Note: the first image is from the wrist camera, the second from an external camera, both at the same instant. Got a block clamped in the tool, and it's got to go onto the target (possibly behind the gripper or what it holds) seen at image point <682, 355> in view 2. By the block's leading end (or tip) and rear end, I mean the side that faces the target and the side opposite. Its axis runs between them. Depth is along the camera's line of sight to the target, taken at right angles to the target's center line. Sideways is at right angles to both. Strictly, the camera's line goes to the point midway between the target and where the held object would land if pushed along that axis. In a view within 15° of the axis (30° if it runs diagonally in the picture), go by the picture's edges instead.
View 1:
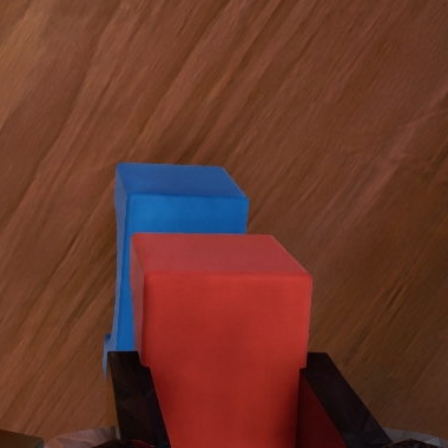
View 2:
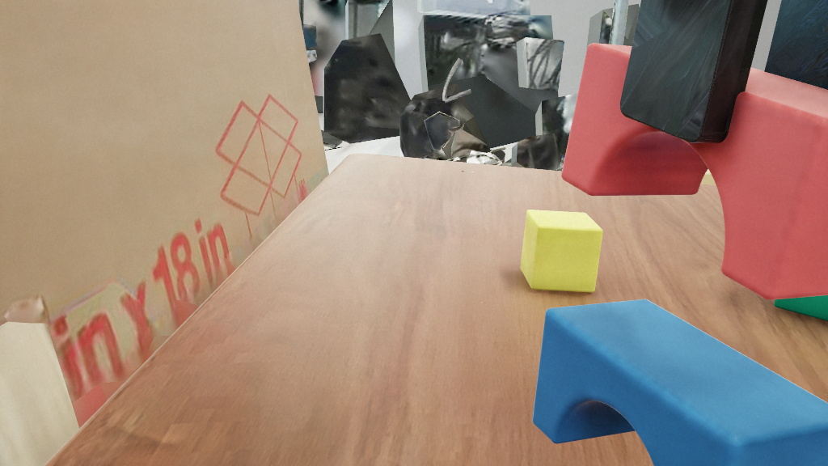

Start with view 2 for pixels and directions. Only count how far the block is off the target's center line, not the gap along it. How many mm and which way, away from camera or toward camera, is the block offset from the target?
0.8 mm away from the camera.
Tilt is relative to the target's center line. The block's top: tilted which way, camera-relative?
Toward the camera.
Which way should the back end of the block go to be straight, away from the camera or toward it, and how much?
Away from the camera, 3 degrees.
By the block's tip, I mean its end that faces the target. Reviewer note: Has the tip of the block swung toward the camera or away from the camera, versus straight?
The tip has swung 3° away from the camera.
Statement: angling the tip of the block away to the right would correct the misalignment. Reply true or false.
true
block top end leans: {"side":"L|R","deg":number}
{"side":"R","deg":5}
